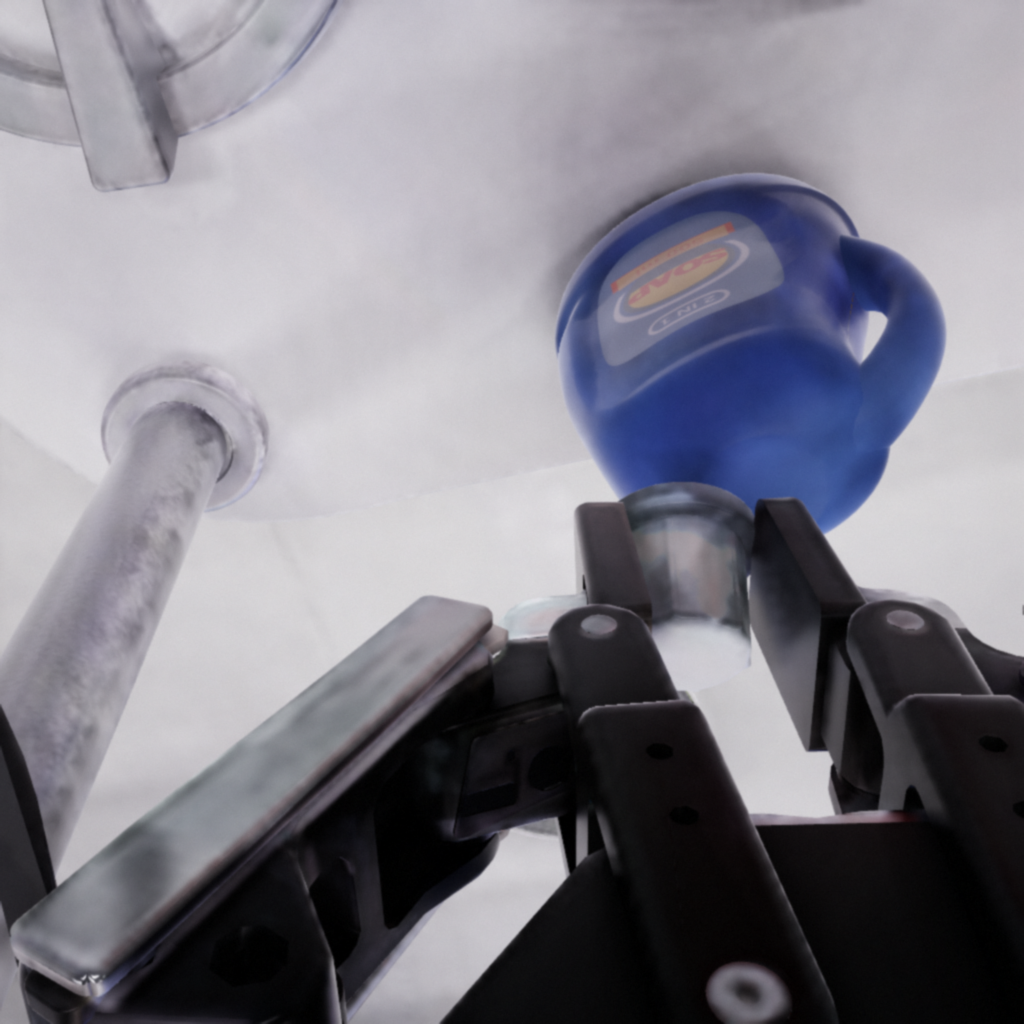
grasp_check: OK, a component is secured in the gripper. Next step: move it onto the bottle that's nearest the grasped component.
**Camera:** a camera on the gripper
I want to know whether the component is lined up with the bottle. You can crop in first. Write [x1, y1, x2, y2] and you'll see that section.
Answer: [400, 210, 1020, 830]
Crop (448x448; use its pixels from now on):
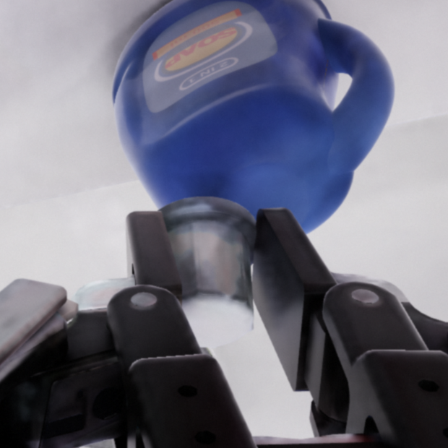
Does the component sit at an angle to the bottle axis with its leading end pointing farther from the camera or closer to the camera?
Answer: Closer
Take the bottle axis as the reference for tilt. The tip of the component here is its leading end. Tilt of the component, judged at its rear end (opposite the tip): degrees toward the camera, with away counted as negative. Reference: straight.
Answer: -14°
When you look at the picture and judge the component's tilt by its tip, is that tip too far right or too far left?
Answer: The tip is too far right.
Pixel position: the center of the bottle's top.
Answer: [264, 204]
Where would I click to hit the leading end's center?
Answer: [199, 235]
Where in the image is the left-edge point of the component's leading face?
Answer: [143, 245]
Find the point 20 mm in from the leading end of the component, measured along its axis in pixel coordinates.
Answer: [205, 307]
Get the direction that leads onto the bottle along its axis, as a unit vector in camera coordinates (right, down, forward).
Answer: [0.00, -0.53, 0.85]
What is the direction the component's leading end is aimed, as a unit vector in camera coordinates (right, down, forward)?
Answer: [0.04, -0.74, 0.67]
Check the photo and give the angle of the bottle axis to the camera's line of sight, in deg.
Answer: 34°
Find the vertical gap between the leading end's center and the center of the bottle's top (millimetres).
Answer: 12.9 mm
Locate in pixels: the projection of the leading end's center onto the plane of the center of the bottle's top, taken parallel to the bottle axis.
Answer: [192, 205]
